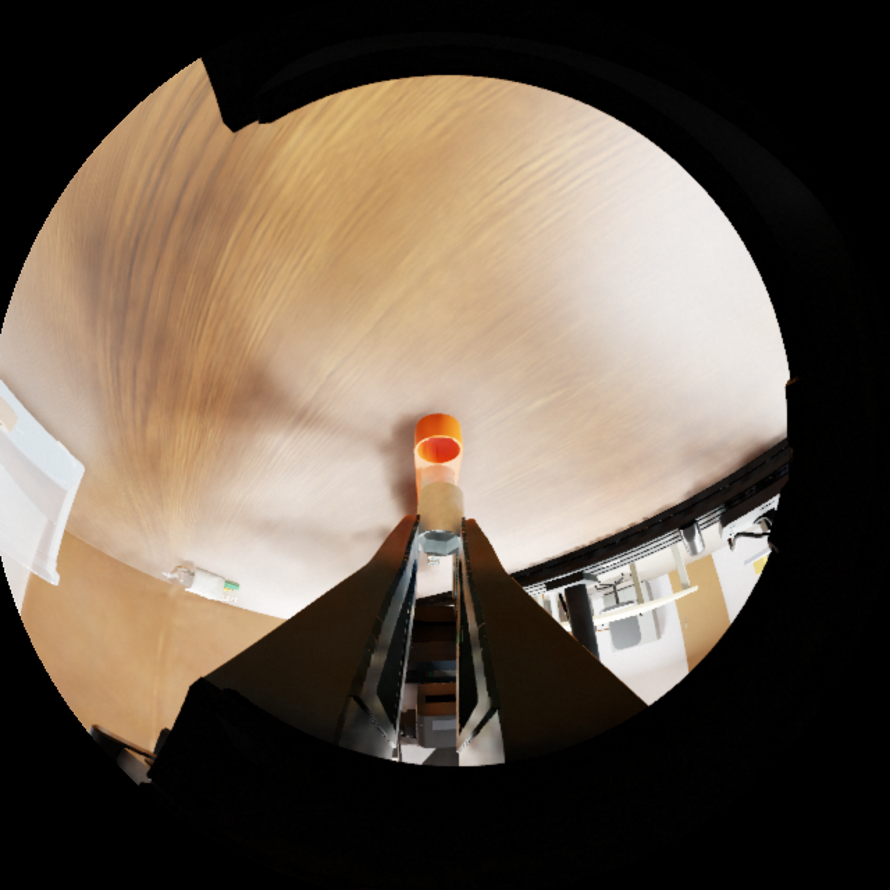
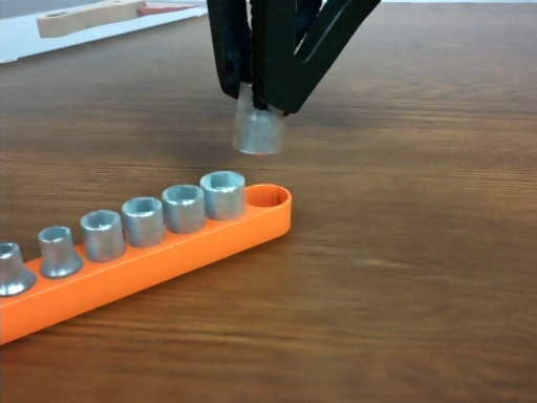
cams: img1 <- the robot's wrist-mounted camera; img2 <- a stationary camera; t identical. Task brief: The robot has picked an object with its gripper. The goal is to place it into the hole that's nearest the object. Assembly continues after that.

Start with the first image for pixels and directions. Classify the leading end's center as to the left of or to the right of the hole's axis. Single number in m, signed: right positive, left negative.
0.0003
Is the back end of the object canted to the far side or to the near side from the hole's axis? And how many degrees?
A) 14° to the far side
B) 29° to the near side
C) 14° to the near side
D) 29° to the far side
C
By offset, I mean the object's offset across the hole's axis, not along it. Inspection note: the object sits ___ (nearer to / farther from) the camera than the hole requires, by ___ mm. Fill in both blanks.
Farther from, 3.4 mm
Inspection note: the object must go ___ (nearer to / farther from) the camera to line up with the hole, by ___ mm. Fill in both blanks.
Nearer to, 3.4 mm
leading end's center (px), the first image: (441, 496)
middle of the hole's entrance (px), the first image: (438, 450)
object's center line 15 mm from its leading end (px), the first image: (440, 530)
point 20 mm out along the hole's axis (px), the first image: (440, 496)
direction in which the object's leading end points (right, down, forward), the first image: [0.02, -0.61, 0.79]
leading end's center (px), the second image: (256, 149)
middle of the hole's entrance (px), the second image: (264, 195)
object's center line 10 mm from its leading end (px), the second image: (260, 118)
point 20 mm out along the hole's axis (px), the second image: (264, 140)
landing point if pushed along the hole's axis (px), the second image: (257, 199)
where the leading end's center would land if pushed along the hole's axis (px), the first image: (439, 456)
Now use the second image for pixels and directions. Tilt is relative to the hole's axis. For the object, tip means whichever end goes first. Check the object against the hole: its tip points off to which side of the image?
Left
